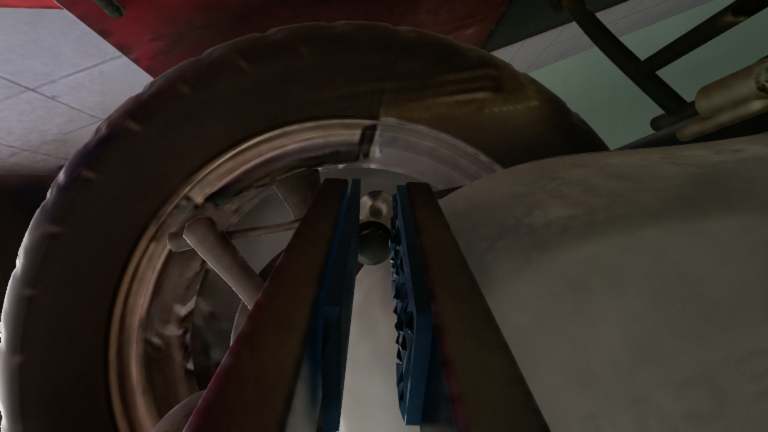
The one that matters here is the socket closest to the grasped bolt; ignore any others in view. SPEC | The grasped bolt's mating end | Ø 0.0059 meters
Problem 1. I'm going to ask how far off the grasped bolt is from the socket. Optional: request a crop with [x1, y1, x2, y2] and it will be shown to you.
[320, 190, 420, 290]
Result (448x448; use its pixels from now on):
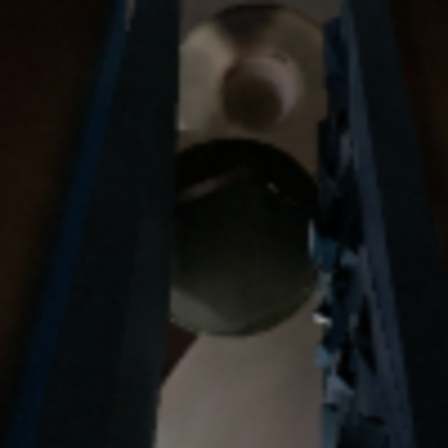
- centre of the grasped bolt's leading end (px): (181, 165)
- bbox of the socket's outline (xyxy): [221, 51, 298, 128]
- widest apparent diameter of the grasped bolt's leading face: 76 px
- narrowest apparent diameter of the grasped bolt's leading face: 73 px
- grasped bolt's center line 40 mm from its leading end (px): (243, 254)
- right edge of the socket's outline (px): (298, 90)
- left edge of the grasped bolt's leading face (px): (143, 166)
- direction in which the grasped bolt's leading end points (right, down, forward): [-0.15, -0.10, 0.98]
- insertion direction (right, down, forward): [-0.06, 0.06, 1.00]
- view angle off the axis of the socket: 5°
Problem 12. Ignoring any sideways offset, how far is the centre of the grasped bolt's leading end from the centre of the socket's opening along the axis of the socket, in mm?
Unclear when looking along the axis: roughly 0 to 14 mm. A look from the side would help.
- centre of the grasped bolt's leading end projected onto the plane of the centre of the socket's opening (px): (181, 168)
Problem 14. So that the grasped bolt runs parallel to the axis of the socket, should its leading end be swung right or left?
right
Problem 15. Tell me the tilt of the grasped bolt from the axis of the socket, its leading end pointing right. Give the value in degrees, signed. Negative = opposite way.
-5
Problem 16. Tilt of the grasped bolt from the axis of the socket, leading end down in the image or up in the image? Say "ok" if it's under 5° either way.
up
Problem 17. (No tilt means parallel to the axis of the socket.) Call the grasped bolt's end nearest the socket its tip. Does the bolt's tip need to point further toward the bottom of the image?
Yes
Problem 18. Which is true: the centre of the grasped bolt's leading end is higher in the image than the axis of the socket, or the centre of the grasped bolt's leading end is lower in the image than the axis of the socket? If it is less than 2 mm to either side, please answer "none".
lower
